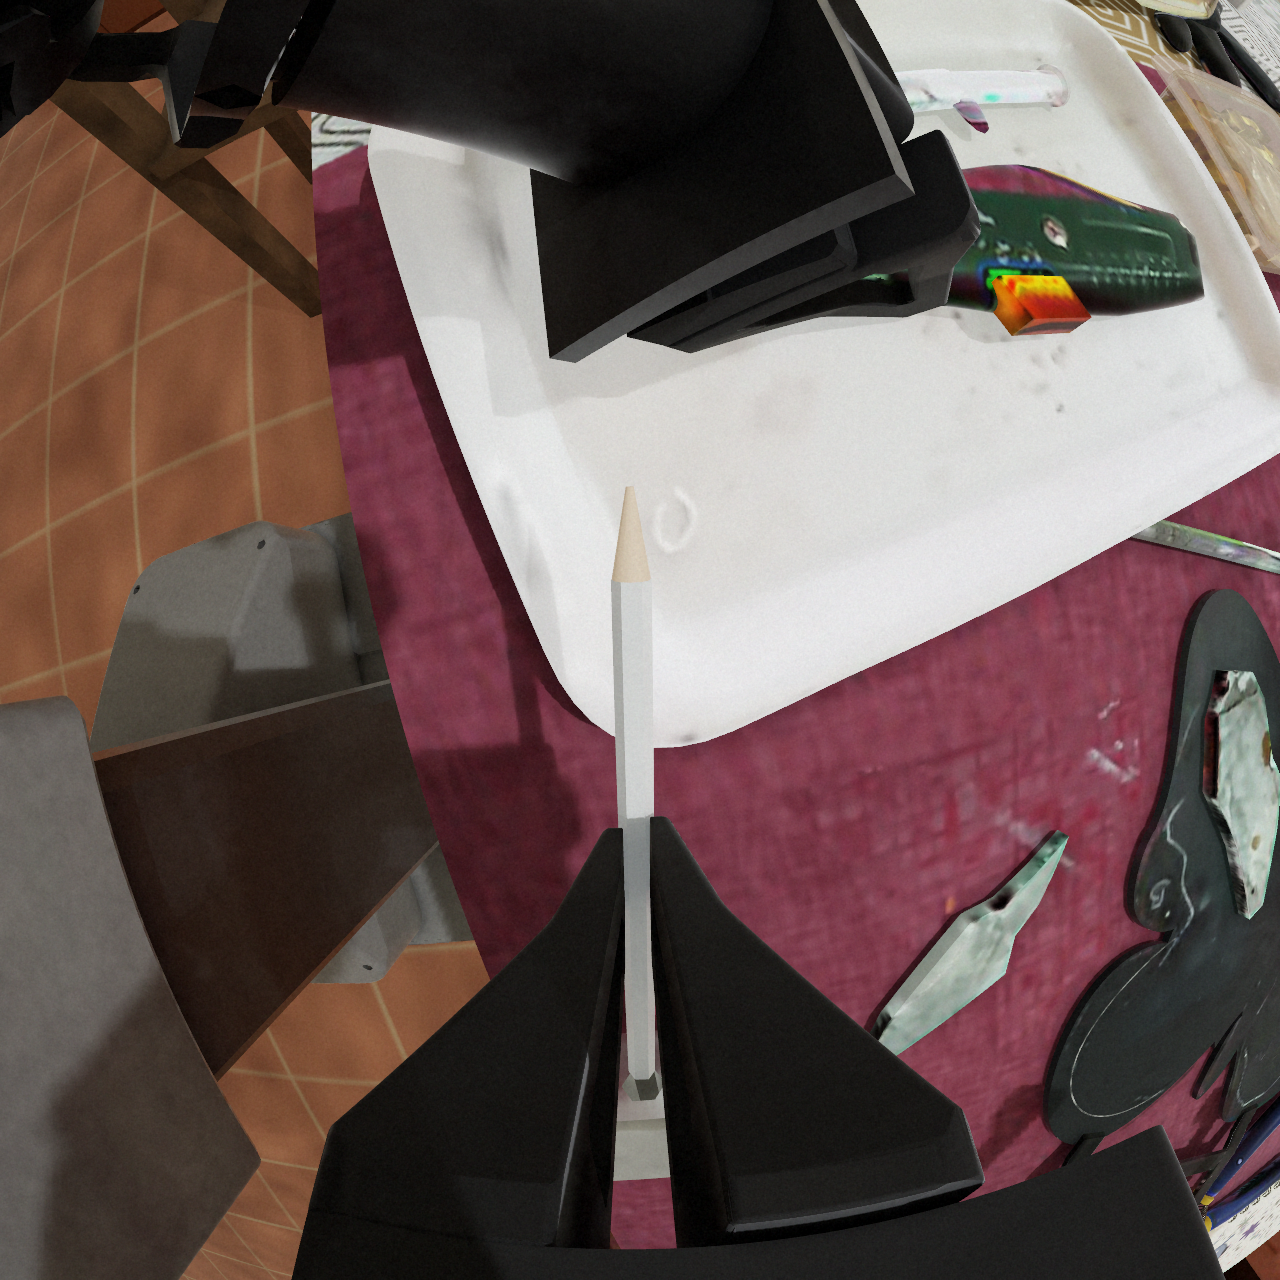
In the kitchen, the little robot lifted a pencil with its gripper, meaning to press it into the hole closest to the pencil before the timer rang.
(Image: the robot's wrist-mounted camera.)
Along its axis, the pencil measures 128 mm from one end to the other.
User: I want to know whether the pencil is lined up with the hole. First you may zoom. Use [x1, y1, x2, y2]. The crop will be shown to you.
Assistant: [550, 980, 710, 1140]
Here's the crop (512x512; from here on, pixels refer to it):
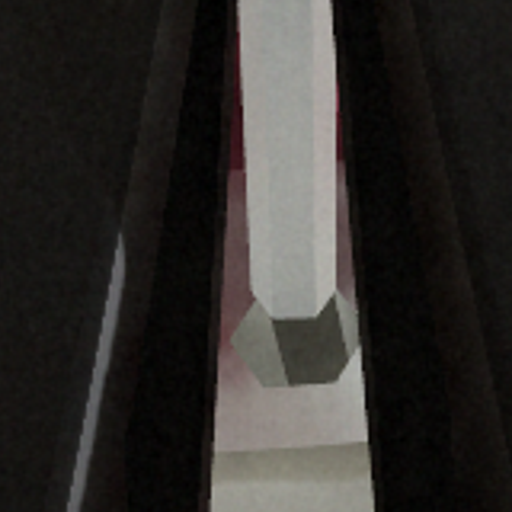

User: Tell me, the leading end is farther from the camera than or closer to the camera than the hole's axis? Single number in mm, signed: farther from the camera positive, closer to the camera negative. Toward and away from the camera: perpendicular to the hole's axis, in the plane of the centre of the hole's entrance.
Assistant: 3.1

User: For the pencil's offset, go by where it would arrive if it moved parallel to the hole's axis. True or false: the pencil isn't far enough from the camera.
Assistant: False
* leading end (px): (293, 290)
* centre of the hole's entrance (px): (298, 335)
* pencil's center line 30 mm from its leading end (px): (287, 28)
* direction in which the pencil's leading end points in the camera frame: [0.02, 0.97, 0.26]
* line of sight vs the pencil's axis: 36°
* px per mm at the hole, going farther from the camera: 10.5
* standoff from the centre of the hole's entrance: 1.7 mm
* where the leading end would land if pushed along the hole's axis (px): (296, 302)
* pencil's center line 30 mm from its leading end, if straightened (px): (233, 35)
